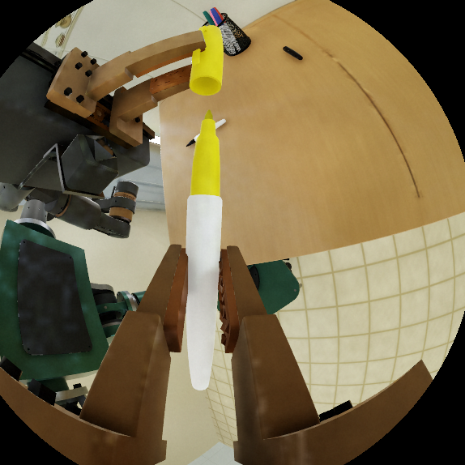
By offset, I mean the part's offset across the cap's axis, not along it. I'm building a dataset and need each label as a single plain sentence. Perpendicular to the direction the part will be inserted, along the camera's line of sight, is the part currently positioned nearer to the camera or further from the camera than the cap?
It is positioned further from the camera.

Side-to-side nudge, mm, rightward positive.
-2 mm

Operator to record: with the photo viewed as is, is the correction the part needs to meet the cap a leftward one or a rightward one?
Leftward

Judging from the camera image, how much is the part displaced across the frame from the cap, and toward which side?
2 mm toward the right
